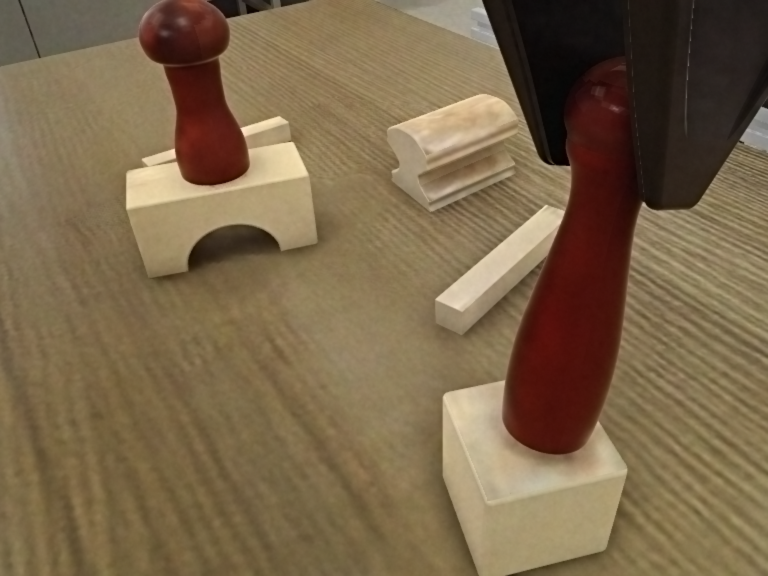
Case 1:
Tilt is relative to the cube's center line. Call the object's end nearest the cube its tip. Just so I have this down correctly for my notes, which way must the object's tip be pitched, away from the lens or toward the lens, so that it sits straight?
Away
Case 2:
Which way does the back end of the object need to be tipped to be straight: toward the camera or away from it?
The back end needs to be tipped toward the camera.
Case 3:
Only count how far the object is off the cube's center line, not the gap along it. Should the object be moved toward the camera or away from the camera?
away from the camera
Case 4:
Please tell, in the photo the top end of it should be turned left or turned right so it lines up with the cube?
left
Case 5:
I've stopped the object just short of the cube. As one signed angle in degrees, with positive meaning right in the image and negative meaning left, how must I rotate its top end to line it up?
-5°
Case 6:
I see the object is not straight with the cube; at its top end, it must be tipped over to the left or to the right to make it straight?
It must be tipped to the left.
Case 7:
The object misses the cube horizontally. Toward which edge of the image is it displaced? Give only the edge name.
right
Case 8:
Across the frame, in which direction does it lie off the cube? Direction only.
right
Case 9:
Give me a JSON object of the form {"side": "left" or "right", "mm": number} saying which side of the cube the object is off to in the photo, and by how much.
{"side": "right", "mm": 2.9}
